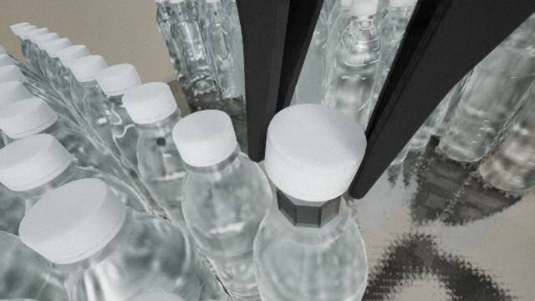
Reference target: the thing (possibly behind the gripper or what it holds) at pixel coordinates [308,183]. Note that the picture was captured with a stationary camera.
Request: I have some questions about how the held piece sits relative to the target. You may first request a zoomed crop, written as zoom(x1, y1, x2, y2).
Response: zoom(230, 70, 390, 230)
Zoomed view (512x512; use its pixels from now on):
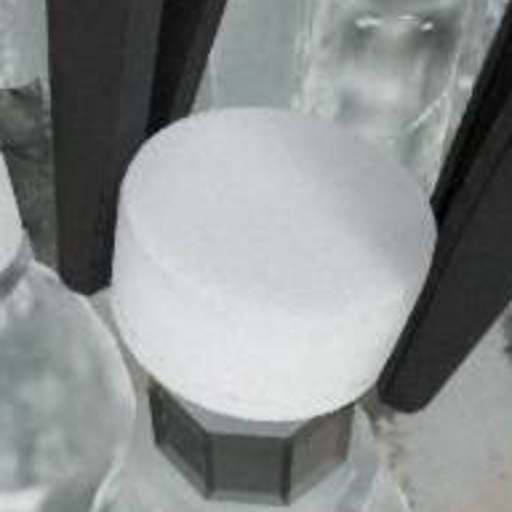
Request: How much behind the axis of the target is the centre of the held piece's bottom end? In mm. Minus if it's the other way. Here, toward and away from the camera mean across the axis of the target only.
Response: 1
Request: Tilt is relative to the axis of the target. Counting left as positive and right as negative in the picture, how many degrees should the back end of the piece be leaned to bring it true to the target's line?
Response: 10°
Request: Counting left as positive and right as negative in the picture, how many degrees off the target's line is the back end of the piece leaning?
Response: -10°
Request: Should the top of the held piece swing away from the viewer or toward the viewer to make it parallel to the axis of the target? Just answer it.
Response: Away
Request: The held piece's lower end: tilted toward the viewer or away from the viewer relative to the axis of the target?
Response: Away
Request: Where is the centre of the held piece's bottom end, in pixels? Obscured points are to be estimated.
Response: (250, 300)
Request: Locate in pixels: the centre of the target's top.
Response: (250, 362)
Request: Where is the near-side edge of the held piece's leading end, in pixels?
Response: (247, 422)
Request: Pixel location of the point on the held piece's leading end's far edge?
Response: (252, 206)
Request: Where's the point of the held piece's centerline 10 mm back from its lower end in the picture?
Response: (269, 230)
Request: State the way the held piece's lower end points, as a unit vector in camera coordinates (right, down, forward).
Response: [-0.05, 0.68, 0.73]
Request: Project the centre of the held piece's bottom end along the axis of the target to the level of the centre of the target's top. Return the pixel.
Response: (249, 358)
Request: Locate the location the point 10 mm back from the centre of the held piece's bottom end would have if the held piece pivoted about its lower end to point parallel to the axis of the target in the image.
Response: (250, 224)
